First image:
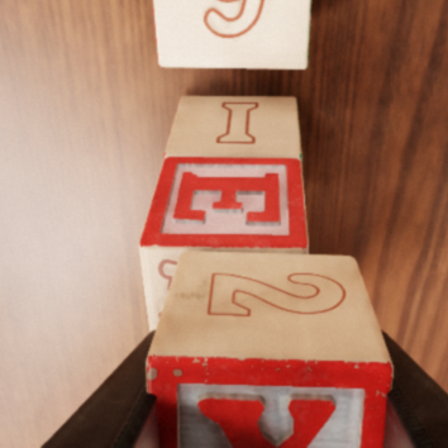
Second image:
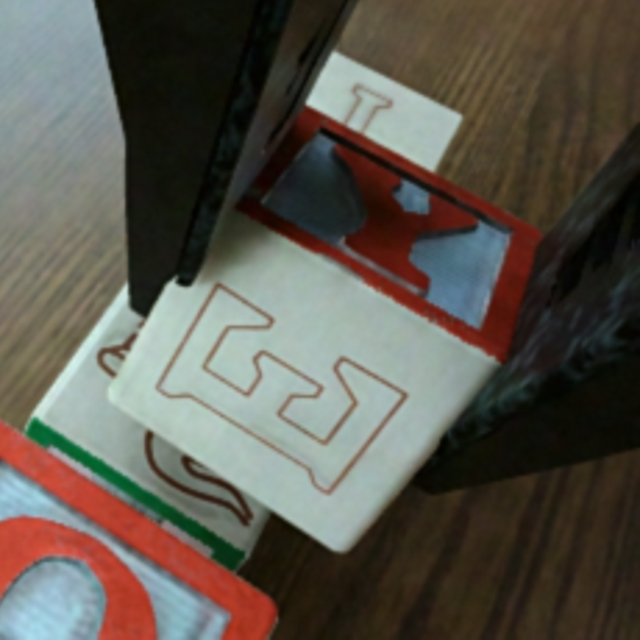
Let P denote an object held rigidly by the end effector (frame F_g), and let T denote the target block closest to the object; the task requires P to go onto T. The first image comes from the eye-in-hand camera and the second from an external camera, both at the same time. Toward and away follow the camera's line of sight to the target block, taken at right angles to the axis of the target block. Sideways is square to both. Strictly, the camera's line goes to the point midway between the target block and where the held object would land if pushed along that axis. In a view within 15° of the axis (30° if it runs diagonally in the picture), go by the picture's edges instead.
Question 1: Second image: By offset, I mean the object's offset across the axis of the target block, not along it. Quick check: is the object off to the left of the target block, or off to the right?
It's off to the right.
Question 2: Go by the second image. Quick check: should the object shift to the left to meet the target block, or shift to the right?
It should shift to the left.
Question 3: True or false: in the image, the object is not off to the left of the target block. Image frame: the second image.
True
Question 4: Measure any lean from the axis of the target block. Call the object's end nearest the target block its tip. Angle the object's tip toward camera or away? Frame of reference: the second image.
away
